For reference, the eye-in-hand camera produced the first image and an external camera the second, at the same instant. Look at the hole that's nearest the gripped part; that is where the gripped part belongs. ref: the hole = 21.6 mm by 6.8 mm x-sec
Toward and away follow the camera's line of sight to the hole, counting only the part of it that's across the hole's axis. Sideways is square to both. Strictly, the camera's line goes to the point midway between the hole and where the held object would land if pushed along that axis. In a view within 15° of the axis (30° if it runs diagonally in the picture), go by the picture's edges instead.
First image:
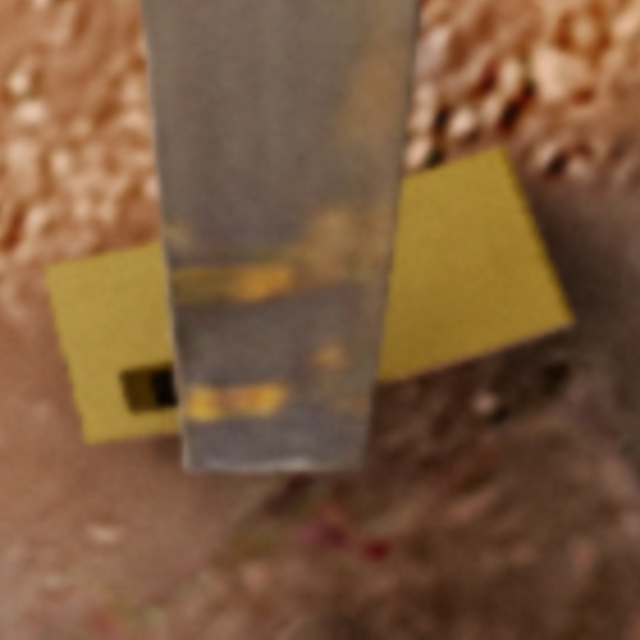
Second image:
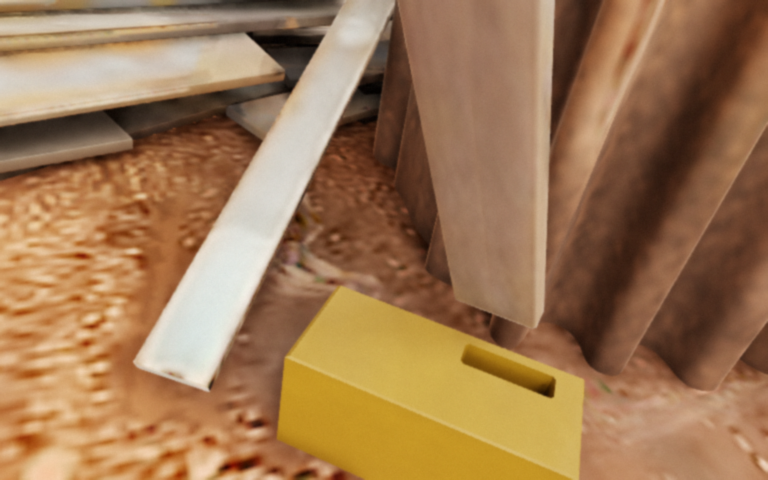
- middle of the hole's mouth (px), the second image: (508, 370)
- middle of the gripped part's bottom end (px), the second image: (497, 303)
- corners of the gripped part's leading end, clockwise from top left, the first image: (185, 431), (362, 427), (365, 467), (185, 472)
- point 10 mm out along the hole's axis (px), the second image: (522, 339)
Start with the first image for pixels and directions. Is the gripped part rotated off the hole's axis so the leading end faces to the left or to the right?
left
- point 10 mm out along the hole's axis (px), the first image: (188, 376)
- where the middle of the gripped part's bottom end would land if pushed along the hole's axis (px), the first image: (284, 448)
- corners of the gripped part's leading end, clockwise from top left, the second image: (464, 280), (545, 308), (535, 329), (453, 298)
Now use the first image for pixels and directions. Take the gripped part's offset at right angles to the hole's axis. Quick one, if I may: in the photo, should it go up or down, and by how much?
Up, 10.4 mm
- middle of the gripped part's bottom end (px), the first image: (274, 450)
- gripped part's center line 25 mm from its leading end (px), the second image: (492, 237)
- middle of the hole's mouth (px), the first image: (205, 377)
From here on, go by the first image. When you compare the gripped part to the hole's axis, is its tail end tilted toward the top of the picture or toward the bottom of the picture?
up
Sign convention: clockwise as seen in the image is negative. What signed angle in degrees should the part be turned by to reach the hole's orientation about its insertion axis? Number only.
12
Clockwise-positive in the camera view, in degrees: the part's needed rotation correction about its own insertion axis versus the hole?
-12°
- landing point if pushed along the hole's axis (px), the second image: (489, 325)
